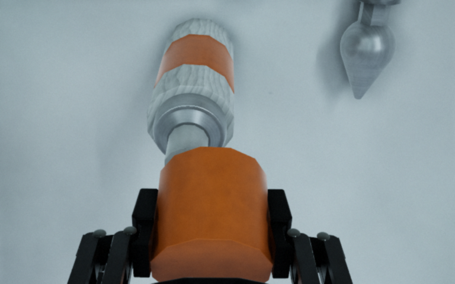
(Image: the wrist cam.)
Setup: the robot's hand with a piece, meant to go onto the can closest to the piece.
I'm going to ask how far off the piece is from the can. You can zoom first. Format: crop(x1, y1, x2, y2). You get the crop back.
crop(100, 44, 340, 284)
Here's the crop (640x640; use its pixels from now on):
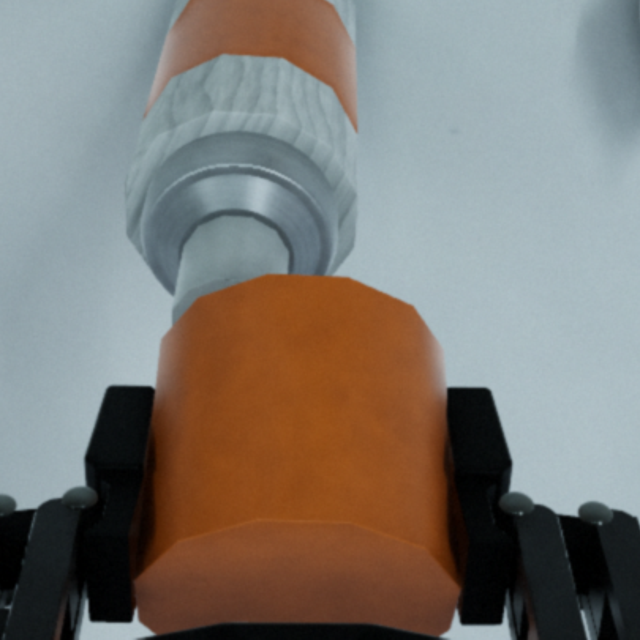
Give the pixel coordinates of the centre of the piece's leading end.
(301,366)
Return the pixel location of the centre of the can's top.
(227,326)
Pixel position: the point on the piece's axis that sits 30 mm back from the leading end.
(298,540)
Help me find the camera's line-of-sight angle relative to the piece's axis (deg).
52.0°
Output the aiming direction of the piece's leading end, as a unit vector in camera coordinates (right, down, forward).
[0.00, -0.74, 0.68]
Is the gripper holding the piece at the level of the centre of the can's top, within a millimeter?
no
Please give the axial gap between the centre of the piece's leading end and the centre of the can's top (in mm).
12.3 mm
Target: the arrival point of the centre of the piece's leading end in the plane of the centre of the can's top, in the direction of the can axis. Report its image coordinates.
(303,319)
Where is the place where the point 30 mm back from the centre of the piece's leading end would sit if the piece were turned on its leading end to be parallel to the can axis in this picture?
(295,504)
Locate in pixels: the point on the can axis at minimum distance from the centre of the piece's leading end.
(222,373)
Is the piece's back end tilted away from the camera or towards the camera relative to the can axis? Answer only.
away
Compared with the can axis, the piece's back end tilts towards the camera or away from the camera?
away
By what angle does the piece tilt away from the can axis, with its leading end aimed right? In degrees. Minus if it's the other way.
-1.8
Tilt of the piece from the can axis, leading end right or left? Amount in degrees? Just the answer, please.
left, 1.8°
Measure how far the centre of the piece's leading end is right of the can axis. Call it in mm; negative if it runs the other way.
11.9
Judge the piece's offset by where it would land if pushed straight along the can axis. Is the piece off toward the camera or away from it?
toward
